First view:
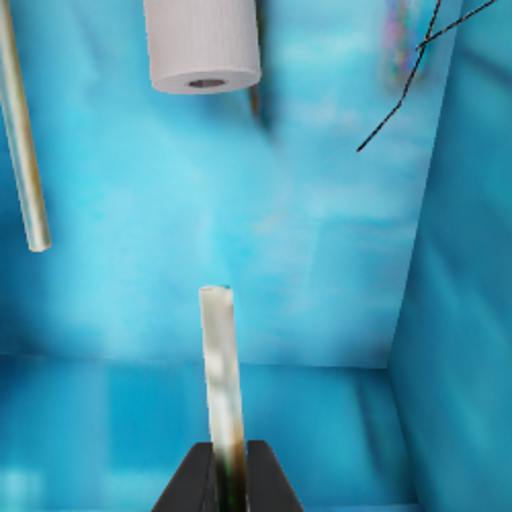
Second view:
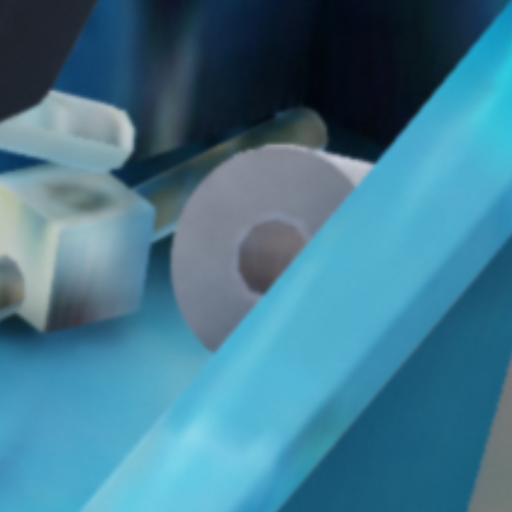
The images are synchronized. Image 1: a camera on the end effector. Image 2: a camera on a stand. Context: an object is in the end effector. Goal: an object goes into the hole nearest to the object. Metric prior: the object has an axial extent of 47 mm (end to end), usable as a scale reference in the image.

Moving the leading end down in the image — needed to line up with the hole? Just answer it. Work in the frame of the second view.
Yes

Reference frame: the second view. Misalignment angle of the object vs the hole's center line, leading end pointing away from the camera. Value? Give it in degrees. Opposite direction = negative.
-0.4

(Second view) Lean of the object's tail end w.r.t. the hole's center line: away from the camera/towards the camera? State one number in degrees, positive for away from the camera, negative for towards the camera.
0.4
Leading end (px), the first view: (215, 286)
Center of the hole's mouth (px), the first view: (206, 83)
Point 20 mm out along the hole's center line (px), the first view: (217, 201)
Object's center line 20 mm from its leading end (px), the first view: (225, 411)
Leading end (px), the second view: (107, 139)
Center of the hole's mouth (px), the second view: (273, 259)
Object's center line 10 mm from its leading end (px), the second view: (49, 125)
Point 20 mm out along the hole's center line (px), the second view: (168, 237)
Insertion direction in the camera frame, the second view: [0.36, 0.11, 0.93]
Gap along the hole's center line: 33.7 mm
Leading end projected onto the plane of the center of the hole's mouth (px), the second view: (287, 180)
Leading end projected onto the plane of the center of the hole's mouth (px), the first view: (196, 75)
